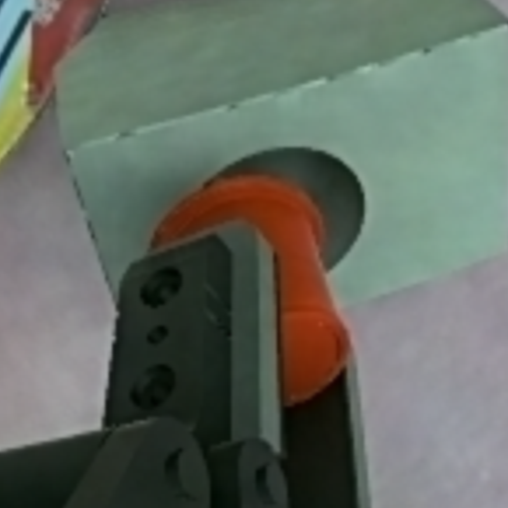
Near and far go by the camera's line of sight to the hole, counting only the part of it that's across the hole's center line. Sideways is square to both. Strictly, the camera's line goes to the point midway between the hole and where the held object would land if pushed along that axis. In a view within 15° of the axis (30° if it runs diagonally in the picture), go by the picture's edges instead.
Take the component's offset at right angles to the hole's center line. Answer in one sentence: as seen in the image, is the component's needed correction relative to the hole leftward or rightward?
Its needed correction is rightward.

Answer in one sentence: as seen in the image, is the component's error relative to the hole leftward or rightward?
Its error is leftward.

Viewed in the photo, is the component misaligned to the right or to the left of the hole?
Left
